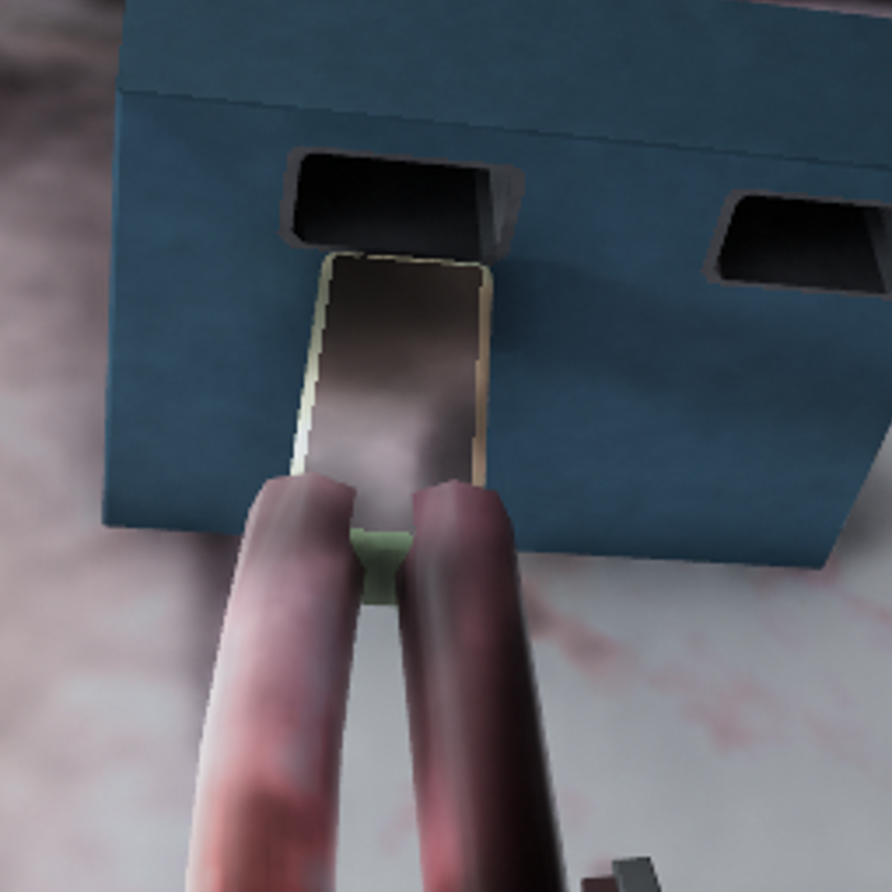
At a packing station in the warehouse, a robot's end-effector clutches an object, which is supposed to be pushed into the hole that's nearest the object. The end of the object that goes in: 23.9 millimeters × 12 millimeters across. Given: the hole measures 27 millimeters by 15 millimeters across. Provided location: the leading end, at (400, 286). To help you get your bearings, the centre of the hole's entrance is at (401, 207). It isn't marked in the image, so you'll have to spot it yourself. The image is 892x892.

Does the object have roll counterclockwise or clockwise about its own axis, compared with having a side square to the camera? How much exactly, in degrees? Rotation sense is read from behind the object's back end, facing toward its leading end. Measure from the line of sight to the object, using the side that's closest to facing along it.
clockwise, 4.1 deg
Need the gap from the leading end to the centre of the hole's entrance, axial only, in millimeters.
3 mm
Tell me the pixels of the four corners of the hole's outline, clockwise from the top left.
(301, 151), (514, 171), (494, 259), (290, 241)
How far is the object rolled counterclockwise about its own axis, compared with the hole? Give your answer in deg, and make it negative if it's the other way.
4.8
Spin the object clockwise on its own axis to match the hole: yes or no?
yes
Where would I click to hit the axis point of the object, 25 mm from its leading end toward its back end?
(403, 413)
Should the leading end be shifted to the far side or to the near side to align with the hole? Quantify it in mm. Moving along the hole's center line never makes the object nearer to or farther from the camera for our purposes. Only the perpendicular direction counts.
near side, 11 mm
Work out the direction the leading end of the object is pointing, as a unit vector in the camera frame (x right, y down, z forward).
[-0.06, -0.69, 0.72]
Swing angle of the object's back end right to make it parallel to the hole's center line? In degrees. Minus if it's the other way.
0.5
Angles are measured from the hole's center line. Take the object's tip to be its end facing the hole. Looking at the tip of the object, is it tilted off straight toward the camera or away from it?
Away
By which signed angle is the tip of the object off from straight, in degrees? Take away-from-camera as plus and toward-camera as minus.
+4.6°
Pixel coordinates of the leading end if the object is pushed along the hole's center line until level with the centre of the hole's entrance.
(399, 272)
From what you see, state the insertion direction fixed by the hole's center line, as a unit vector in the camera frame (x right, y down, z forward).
[-0.07, -0.74, 0.67]
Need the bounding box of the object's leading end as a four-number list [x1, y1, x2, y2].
[321, 247, 478, 319]
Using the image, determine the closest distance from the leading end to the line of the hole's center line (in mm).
11 mm
